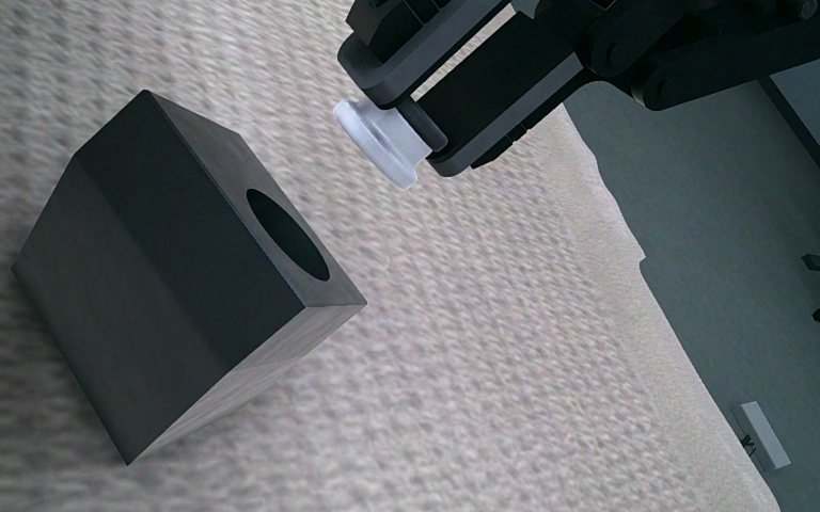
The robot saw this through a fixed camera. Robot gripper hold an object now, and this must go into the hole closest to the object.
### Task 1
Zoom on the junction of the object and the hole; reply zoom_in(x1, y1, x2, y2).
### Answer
zoom_in(170, 50, 470, 350)
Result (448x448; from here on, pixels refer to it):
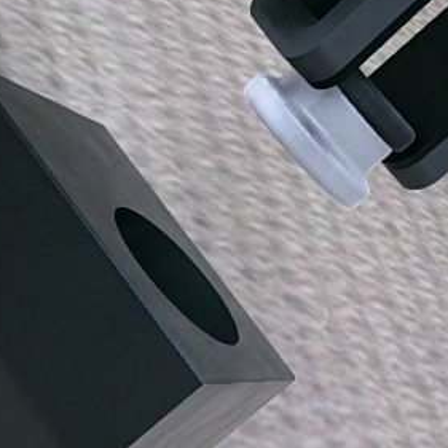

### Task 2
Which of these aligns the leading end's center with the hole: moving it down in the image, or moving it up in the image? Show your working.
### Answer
Leading end at (296, 151), hole at (178, 275)
Gap along the axis ≈ 24.4 mm
Pushed straight in, it lands at (169, 261)
Its miss has a component of 16.8 px up in the image
Scale that way ≈ 7.0 px/mm
Offset = 16.8 / 7.0 = 2.4 mm
So: down

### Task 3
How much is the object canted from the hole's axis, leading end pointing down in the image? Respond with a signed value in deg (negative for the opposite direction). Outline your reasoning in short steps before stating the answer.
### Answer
Leading end at (296, 151)
10 mm back along its center line: (348, 104)
If it were straight, that would be at (349, 105)
The difference has a component of 1.7 px up in the image
At about 7.2 px/mm, that's 1.7 / 7.2 = 0.2 mm
Its back end leans asin(0.2 / 10) = 1° that way, so its leading end points down in the image
So: 1

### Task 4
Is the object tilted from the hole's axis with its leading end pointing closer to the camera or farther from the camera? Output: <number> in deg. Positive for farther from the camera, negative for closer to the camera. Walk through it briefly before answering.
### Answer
If it were straight, the object would be seen about 85° from end-on
It's seen about 85° from end-on
Its back end leans 85 - 85 = 0°
So: 0

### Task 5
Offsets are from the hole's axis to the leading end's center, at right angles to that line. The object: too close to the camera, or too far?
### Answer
Too far

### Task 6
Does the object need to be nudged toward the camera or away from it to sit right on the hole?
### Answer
Toward it
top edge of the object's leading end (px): (241, 90)
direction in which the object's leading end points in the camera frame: [-0.75, 0.65, 0.14]
